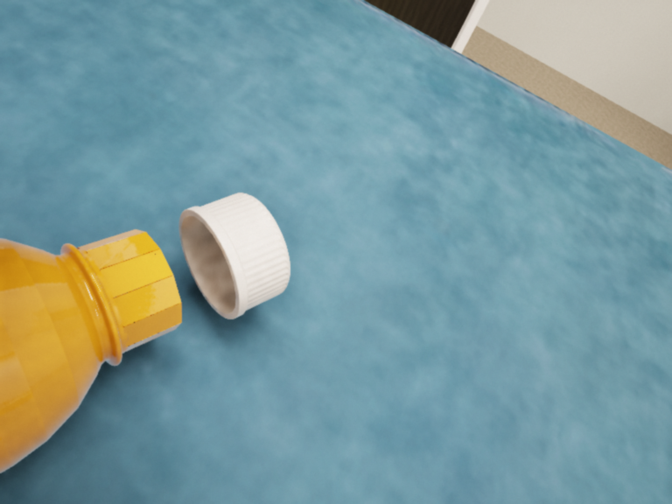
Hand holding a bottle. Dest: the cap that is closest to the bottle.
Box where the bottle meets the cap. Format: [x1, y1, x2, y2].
[0, 30, 410, 440]
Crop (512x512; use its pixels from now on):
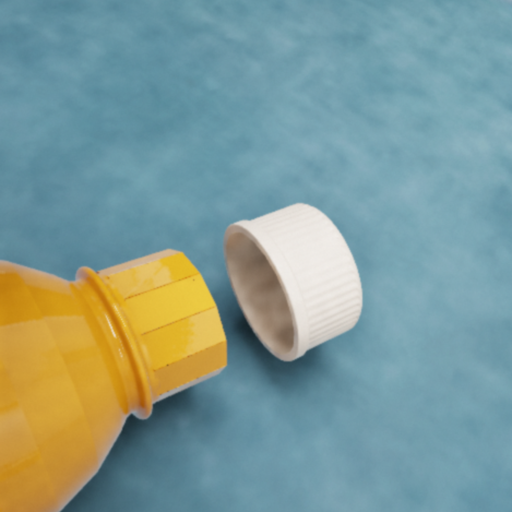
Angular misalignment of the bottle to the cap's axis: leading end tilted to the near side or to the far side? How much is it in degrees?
far side, 4°
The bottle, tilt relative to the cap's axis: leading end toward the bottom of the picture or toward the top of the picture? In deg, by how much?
down, 1°
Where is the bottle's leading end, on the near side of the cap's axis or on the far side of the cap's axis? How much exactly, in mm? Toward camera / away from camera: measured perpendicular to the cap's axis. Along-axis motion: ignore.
far side, 1 mm
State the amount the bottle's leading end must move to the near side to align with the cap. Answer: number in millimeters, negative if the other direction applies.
1
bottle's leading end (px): [194, 311]
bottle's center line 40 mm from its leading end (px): [31, 375]
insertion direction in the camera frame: [0.76, -0.37, 0.53]
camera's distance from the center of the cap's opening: 19.0 cm
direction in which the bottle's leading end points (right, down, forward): [0.74, -0.33, 0.58]
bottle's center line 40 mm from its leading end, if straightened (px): [32, 379]
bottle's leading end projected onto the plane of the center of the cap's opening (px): [253, 287]
